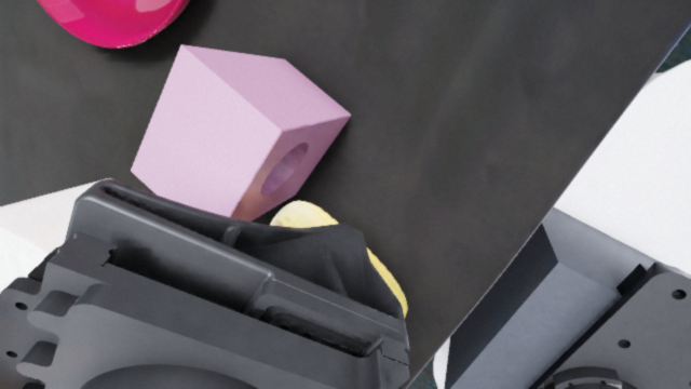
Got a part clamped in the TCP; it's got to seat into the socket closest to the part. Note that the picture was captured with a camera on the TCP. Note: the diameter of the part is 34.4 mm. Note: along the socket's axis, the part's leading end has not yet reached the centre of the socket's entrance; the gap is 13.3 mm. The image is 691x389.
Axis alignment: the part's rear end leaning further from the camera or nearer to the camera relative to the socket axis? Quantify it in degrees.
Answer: 1 degree nearer
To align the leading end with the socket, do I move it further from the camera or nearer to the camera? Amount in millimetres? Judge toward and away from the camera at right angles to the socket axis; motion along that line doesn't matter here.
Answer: 0.1 mm further
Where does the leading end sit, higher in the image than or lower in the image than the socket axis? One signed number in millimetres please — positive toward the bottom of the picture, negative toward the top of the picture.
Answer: 20.8
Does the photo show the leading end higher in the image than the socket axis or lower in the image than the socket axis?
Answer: Lower
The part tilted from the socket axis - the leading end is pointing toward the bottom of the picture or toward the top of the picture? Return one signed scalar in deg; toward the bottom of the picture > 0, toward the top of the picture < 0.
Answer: 2
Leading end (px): (277,214)
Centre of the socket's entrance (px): (285,169)
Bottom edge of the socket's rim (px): (261,195)
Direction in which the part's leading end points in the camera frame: [-0.77, -0.63, 0.09]
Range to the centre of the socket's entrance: 19.3 cm
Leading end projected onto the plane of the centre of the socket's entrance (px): (259,197)
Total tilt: 2 degrees
